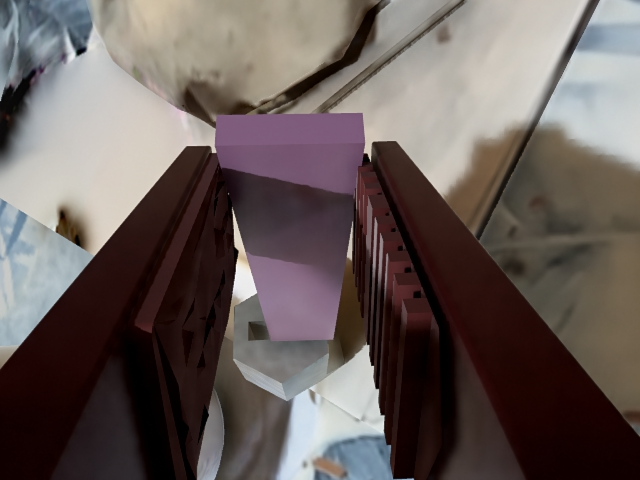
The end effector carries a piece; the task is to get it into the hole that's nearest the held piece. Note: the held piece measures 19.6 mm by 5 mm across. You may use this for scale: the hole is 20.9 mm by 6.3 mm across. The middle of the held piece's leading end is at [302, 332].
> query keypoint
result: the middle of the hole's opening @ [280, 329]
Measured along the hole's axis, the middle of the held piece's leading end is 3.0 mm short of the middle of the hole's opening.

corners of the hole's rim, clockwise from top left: [248, 321], [312, 318], [313, 337], [248, 340]
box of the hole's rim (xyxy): [248, 318, 313, 340]
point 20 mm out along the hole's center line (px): [276, 310]
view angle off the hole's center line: 16°
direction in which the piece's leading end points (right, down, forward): [-0.02, 0.43, 0.90]
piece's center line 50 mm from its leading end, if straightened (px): [298, 272]
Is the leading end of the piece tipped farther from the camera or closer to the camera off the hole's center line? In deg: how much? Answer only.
0°
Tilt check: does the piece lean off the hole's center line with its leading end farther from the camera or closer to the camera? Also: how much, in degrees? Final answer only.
0°
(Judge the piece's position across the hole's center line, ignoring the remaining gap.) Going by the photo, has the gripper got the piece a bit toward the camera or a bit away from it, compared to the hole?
A bit toward the camera, 3.0 mm.
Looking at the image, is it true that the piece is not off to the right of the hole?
No
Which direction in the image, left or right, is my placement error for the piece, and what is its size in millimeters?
Right, 6.7 mm
